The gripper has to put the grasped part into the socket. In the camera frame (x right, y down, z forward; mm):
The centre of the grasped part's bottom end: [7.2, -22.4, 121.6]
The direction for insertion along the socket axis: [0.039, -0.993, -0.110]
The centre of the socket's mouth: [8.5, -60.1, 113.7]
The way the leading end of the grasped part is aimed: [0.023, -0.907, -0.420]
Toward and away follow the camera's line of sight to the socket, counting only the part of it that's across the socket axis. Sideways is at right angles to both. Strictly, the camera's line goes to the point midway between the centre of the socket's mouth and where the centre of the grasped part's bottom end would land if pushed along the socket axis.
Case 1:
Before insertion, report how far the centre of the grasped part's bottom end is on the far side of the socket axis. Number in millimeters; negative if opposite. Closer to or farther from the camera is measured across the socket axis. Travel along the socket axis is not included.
4
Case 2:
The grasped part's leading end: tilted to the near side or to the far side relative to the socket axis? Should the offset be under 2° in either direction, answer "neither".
Near side
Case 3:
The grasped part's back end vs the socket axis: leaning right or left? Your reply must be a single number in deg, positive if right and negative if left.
0
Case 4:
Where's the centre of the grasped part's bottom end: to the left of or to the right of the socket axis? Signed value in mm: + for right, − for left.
0
